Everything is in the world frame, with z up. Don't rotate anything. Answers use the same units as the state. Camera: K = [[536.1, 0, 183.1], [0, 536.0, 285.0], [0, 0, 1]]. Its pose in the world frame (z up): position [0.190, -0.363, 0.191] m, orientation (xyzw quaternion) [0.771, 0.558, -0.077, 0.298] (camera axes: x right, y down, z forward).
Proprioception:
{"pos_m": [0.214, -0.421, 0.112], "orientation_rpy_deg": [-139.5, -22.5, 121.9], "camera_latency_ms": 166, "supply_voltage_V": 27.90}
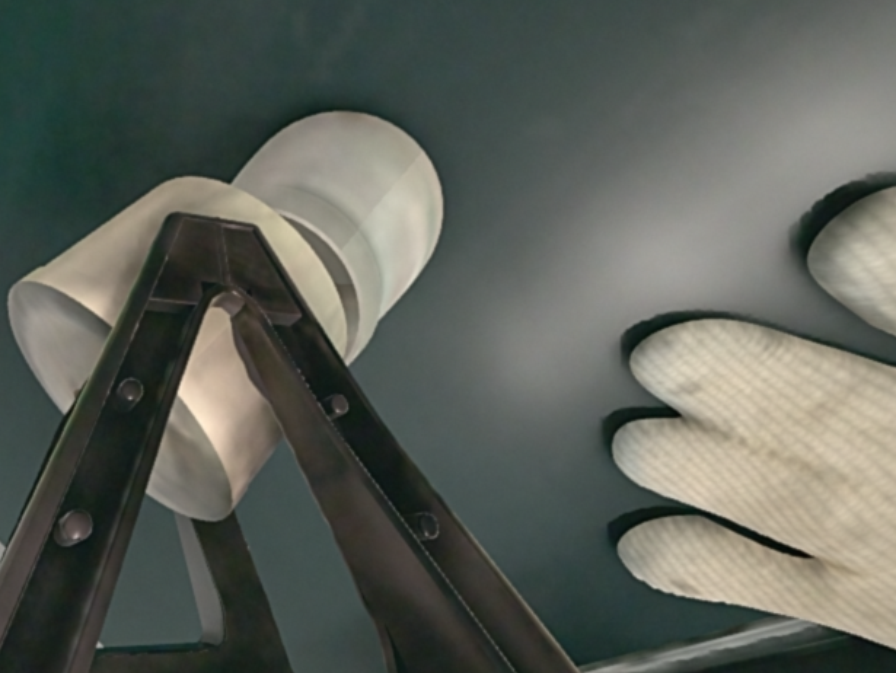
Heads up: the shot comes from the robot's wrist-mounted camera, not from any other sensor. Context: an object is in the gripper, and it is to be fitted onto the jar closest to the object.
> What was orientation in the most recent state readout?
[-139.5, -22.5, 121.9]
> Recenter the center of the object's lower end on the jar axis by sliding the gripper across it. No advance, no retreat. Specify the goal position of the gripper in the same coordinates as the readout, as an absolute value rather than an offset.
[0.222, -0.423, 0.112]
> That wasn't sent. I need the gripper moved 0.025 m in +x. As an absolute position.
[0.239, -0.421, 0.112]
